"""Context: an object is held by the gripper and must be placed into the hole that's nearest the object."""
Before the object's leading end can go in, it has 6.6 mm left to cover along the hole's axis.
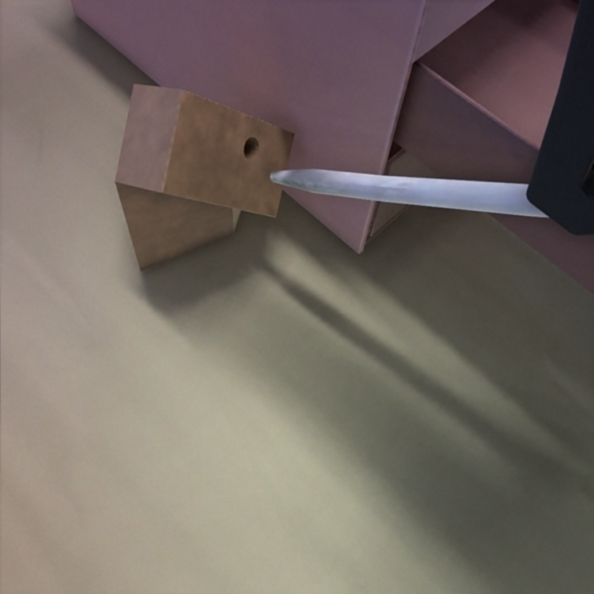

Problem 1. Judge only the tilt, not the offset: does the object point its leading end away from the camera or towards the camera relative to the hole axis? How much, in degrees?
away, 4°
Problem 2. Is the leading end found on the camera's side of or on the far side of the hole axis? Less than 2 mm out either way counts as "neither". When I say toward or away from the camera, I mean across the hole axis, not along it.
far side
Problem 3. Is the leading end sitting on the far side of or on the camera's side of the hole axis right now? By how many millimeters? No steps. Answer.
far side, 4 mm
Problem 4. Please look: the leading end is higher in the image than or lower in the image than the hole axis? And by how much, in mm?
lower, 7 mm
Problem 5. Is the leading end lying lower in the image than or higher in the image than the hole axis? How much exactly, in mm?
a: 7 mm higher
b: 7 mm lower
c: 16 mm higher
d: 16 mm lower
b
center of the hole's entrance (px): [251, 148]
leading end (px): [273, 176]
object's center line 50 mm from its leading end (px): [418, 189]
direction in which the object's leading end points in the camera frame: [-0.75, -0.17, 0.64]
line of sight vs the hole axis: 48°
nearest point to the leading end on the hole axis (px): [268, 151]
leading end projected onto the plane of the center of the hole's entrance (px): [257, 173]
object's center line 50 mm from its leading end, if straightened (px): [422, 205]
